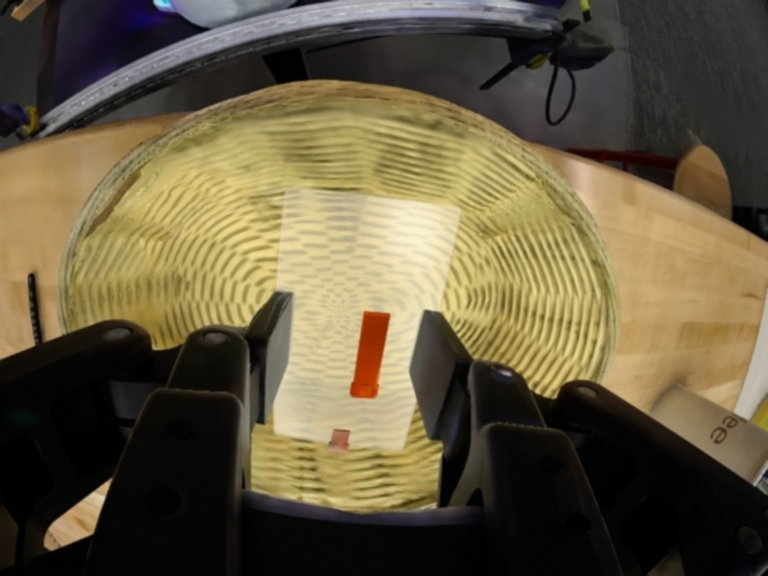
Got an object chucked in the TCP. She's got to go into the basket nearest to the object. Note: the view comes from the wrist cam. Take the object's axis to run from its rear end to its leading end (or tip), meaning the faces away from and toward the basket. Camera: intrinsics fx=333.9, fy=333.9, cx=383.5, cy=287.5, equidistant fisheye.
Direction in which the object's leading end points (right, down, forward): [-0.11, -0.31, 0.94]
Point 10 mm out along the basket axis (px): [332, 381]

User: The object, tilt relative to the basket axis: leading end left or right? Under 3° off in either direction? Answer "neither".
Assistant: neither
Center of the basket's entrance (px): [334, 366]
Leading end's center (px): [352, 341]

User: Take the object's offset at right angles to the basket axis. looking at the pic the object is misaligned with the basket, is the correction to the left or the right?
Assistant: to the left

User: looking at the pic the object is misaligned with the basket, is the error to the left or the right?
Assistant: to the right

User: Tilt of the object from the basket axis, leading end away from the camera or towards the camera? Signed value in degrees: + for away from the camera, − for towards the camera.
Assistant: -4

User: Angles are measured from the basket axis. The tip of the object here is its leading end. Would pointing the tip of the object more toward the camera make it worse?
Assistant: Yes
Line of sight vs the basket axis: 28°
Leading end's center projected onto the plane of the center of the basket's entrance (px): [352, 336]

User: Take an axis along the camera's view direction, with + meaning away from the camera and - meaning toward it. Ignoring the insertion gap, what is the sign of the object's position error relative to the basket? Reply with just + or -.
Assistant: -

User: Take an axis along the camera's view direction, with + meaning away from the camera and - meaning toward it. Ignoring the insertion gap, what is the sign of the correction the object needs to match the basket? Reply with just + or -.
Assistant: +
